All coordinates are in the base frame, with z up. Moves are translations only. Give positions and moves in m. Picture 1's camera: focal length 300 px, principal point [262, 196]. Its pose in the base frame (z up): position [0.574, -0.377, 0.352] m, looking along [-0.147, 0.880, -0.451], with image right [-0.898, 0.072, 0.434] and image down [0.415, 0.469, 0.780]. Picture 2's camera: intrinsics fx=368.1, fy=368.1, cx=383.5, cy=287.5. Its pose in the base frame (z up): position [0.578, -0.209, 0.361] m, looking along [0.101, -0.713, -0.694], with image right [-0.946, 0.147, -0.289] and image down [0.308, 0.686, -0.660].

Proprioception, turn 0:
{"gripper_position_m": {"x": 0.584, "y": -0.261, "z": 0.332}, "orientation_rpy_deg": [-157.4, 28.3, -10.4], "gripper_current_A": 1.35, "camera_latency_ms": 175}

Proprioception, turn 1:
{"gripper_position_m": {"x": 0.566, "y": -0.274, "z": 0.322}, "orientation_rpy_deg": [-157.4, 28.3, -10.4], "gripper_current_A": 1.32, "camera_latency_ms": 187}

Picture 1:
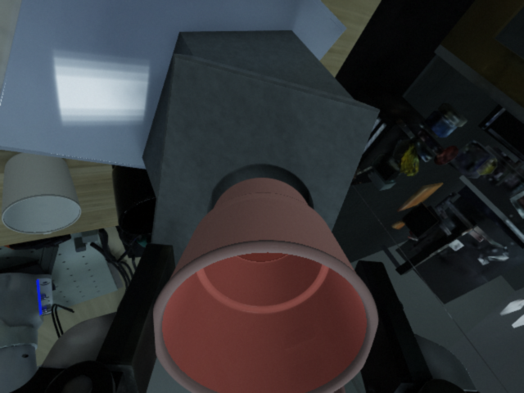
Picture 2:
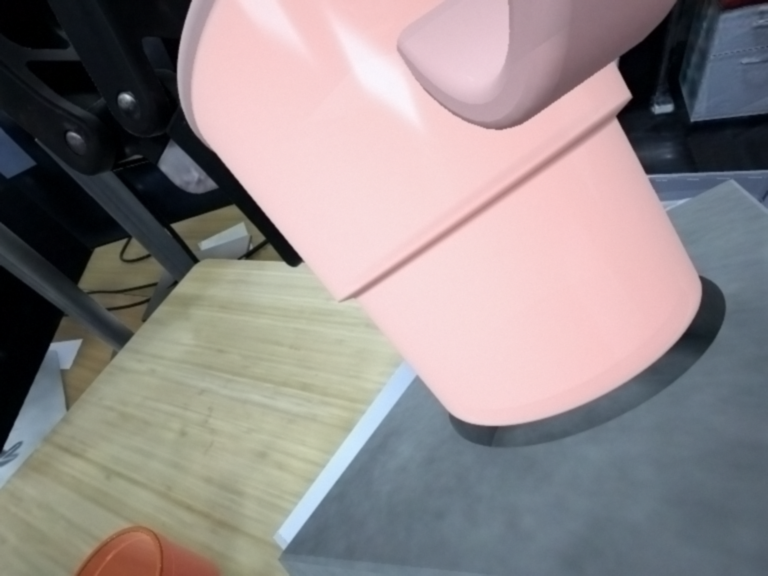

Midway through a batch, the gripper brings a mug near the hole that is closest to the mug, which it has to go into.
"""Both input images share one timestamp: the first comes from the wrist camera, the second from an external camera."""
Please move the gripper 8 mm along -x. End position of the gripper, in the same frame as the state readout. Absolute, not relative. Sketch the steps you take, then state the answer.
Now at {"x": 0.566, "y": -0.274, "z": 0.322}
Move by {"x": -0.008, "y": 0.000, "z": 0.000}
x: 0.566 - 0.008 = 0.558
y: -0.274 + 0.000 = -0.274
z: 0.322 + 0.000 = 0.322
Answer: {"x": 0.558, "y": -0.274, "z": 0.322}
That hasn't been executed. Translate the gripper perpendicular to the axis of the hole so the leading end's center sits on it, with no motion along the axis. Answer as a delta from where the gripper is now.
{"x": -0.001, "y": -0.002, "z": -0.002}
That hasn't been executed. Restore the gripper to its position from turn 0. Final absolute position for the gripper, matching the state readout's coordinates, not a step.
{"x": 0.584, "y": -0.261, "z": 0.332}
